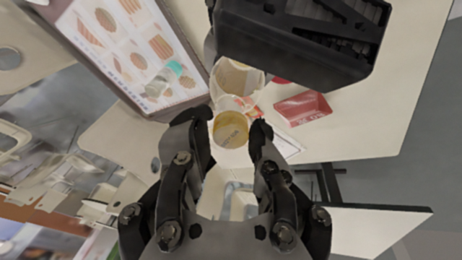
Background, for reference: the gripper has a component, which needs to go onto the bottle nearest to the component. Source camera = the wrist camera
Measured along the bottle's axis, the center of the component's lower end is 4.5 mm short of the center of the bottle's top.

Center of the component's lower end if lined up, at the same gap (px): [226, 122]
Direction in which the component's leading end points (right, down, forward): [0.00, -0.71, 0.71]
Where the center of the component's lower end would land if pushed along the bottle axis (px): [231, 120]
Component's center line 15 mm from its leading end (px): [230, 136]

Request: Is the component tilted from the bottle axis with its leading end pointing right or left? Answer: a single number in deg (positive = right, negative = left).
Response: -9
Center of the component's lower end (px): [230, 123]

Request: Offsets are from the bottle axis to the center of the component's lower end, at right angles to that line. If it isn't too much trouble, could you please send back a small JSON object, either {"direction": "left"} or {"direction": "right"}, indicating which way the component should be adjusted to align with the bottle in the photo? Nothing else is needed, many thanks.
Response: {"direction": "left"}

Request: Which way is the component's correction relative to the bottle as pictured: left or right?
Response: Left
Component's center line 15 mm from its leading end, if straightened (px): [227, 136]
